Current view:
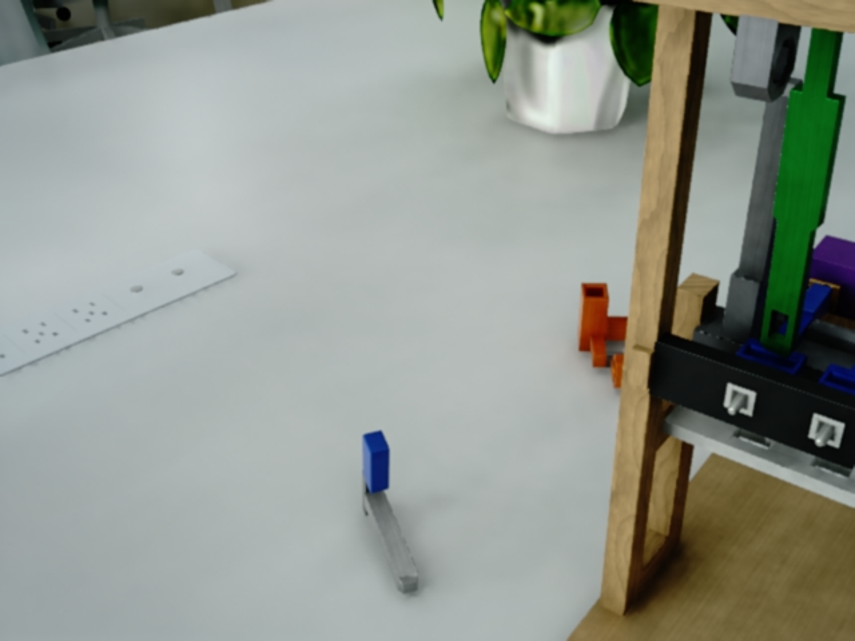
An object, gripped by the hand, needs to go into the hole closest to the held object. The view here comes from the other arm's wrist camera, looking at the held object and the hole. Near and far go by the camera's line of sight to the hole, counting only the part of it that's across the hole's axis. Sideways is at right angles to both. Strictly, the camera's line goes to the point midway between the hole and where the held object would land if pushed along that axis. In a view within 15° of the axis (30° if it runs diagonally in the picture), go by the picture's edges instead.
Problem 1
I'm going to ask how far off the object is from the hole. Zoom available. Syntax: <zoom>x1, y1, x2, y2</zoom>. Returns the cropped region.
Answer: <zoom>710, 230, 850, 370</zoom>
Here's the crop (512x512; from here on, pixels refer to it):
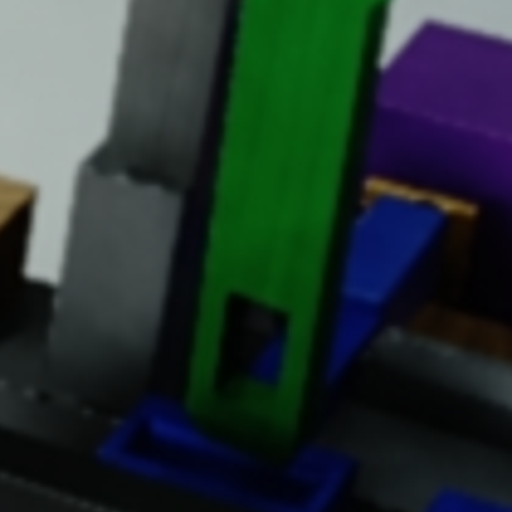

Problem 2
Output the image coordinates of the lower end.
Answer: (246, 450)

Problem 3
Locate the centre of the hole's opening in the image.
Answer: (223, 461)

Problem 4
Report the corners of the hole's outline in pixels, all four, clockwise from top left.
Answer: (151, 418), (324, 474), (299, 507), (124, 450)

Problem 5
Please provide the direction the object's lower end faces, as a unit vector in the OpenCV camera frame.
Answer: [0.09, 0.80, 0.59]

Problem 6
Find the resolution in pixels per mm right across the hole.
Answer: 10.5

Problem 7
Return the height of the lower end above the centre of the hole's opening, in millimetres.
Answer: 0.9 mm

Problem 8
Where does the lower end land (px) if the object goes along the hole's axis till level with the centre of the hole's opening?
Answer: (244, 457)

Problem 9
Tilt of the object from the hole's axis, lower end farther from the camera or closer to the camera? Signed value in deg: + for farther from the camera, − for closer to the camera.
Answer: 5

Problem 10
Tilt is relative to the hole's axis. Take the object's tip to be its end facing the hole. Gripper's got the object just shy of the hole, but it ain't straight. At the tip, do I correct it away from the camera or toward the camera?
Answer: Toward

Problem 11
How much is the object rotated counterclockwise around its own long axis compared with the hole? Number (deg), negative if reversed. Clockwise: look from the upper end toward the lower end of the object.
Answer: -7

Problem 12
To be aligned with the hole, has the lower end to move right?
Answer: no

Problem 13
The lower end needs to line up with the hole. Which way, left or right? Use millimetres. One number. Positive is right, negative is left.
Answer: -1.9

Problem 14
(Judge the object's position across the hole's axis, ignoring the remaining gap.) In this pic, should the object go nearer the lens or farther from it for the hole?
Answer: Nearer
